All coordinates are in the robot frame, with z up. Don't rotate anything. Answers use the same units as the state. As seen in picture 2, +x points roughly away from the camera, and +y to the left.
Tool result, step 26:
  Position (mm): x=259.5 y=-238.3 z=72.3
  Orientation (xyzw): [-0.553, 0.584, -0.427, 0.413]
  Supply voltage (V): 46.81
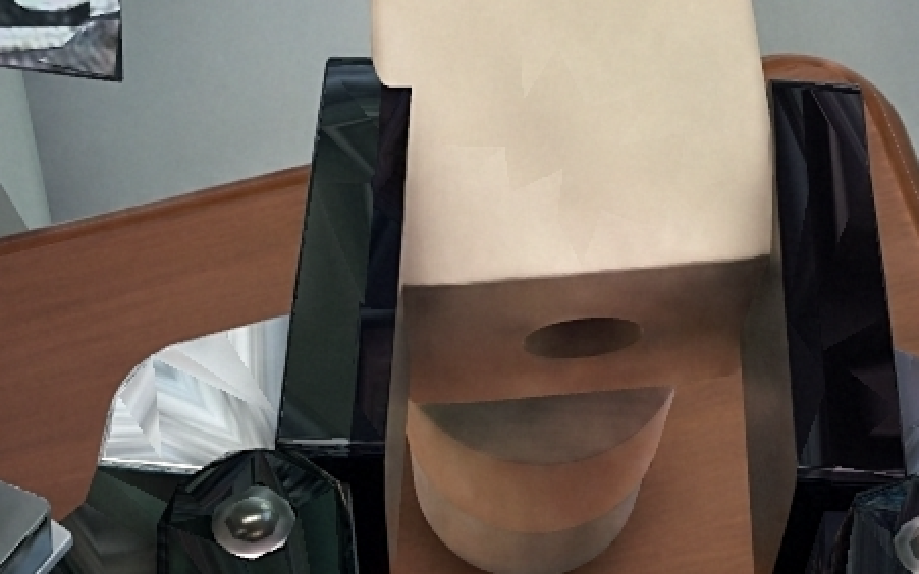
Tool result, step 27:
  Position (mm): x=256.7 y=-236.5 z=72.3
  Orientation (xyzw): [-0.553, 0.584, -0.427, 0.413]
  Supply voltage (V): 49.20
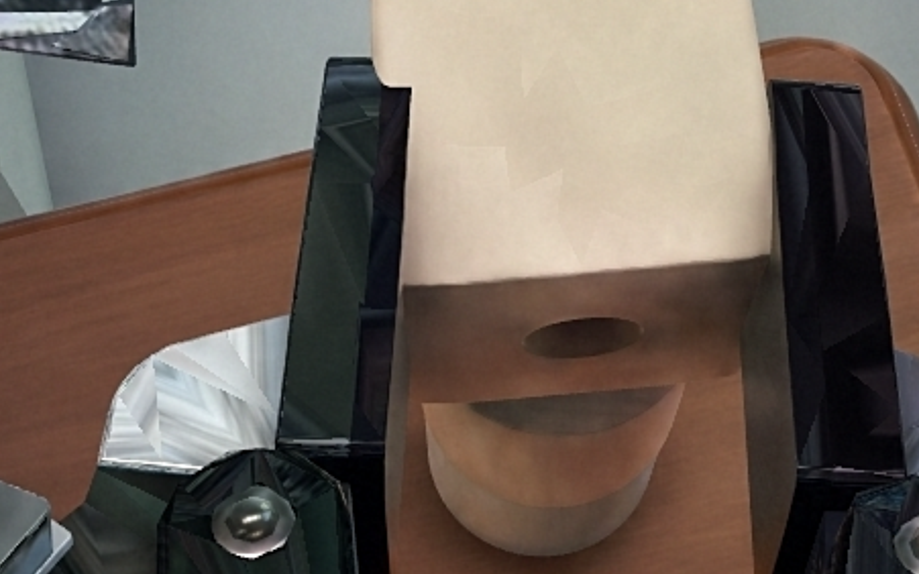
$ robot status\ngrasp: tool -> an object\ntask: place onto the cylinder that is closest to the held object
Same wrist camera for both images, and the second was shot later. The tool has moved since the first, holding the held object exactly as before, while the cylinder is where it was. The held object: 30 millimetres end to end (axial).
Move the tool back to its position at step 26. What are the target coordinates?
x=259.5 y=-238.3 z=72.3

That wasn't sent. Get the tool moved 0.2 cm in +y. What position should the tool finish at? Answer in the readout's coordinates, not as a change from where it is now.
x=256.7 y=-234.5 z=72.3
